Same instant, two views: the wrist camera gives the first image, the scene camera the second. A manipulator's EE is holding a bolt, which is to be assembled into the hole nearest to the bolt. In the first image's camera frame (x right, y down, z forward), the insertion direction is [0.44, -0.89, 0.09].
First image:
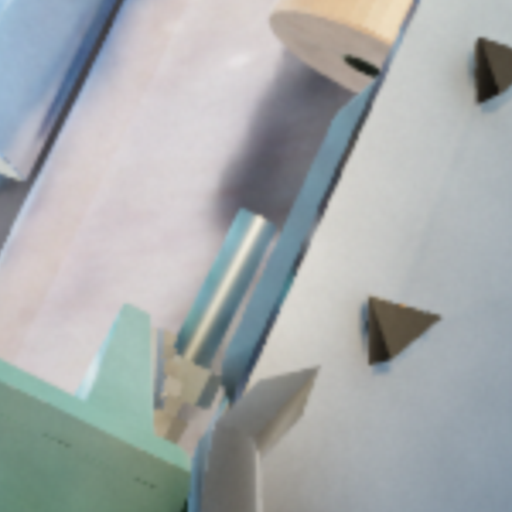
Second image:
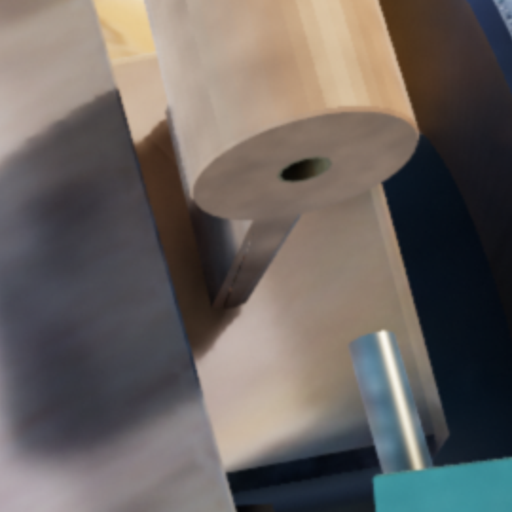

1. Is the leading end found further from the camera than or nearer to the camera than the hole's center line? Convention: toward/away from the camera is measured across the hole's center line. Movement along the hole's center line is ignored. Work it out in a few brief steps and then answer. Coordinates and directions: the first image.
The first image: leading end at (258, 218), hole at (363, 67)
The second image: leading end at (371, 340), hole at (304, 169)
Let g be the gap along the axis, d the offset away from the first image's camera, and s the offset to the right in the first image
s ≈ -3.9 mm
In the first image it looks 25.1 mm out along the axis: 0.96 g + 0.26 d = 25.1
In the second image it looks 2.4 mm across the axis (right is positive): -0.84 d + 0.54 s = 2.4
Solving: g = 27.6 mm, d = -5.4 mm
Answer: nearer
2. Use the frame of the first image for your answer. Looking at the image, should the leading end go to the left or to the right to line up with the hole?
right
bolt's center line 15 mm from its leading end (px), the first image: (211, 314)
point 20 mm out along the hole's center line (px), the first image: (304, 188)
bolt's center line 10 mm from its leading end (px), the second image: (392, 415)
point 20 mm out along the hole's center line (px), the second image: (341, 304)
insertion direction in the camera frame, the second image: [-0.19, -0.92, 0.35]
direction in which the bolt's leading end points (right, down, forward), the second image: [-0.19, -0.92, 0.34]
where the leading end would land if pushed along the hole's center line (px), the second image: (317, 146)
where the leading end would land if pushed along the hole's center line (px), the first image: (344, 46)
